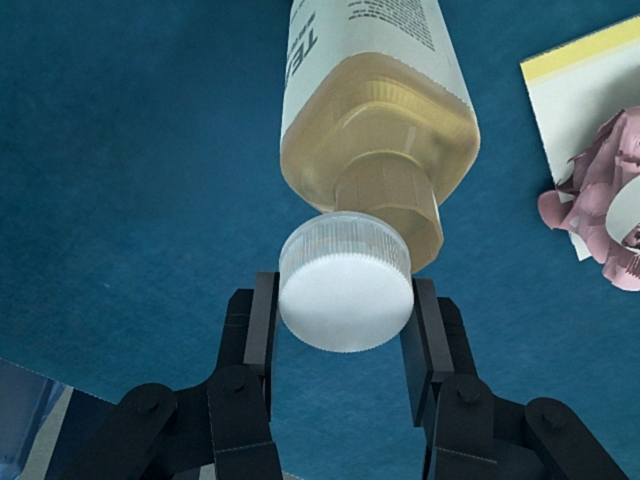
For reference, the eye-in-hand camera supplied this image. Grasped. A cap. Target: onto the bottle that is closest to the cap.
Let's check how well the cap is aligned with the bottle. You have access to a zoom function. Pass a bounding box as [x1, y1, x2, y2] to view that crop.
[210, 130, 500, 420]
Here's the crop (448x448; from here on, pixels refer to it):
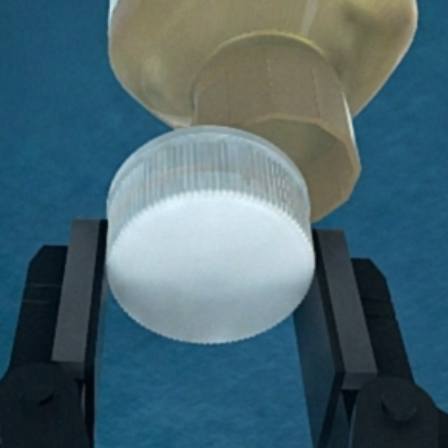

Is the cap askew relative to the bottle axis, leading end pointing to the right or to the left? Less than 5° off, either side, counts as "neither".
neither

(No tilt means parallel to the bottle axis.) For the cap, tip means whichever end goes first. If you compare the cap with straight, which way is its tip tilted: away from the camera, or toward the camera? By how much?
Away from the camera, 8.6 degrees

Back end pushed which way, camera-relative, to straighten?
Away from the camera.

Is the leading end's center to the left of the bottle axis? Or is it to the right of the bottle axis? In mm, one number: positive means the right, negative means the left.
-13.4

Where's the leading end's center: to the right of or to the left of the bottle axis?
left

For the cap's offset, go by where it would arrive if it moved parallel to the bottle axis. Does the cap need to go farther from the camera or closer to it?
Closer to the camera, by 1.0 mm.

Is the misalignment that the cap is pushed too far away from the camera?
Yes
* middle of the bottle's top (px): (276, 175)
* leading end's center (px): (207, 208)
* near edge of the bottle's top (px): (273, 113)
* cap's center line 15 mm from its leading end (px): (209, 261)
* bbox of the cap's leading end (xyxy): [107, 124, 308, 281]
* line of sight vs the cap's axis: 38.9°
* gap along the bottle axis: 6.3 mm
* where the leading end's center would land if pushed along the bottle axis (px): (206, 184)
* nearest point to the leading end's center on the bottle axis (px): (278, 199)
